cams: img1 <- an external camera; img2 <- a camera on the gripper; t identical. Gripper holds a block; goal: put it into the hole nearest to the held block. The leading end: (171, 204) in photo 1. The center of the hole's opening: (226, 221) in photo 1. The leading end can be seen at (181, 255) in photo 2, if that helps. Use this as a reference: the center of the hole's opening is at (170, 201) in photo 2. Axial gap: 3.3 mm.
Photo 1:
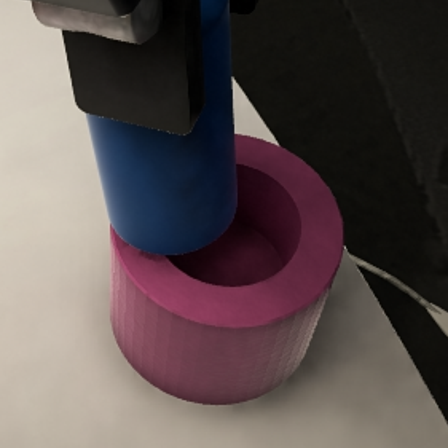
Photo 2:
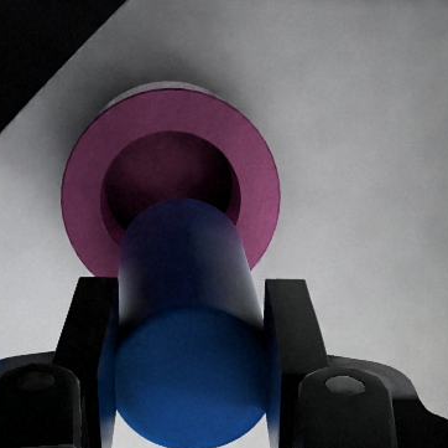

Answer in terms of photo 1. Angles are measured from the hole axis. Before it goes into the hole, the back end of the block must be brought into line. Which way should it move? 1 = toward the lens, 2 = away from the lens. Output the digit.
1
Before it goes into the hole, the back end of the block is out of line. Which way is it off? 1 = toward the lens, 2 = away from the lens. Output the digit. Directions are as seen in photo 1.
2
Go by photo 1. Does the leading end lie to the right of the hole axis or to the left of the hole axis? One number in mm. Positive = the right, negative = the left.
-12.7
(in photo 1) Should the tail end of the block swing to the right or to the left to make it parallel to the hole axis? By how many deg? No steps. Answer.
Right, 8°
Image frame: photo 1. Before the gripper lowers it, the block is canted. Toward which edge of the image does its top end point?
Left
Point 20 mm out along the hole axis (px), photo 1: (236, 168)
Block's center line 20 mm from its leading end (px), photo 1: (164, 145)
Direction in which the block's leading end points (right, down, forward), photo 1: [0.15, 0.63, 0.77]
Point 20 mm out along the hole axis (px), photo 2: (172, 217)
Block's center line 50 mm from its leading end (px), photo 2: (187, 353)
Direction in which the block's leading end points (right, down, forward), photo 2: [0.03, -0.41, 0.91]
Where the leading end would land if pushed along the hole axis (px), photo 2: (180, 252)
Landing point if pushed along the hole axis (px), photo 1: (171, 212)
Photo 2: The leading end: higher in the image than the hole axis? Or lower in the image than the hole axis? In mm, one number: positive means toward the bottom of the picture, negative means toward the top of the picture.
12.4
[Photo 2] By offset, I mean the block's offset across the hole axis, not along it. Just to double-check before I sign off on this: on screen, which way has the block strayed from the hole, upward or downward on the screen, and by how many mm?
Downward, 12.4 mm
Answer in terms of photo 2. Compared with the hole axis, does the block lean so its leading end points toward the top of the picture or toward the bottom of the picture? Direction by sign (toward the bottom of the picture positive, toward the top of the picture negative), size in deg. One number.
-8
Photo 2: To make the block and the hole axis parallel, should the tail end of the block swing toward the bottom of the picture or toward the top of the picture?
Up
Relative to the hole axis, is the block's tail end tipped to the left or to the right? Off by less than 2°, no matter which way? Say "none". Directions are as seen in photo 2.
none
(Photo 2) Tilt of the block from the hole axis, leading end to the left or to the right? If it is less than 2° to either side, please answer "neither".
neither
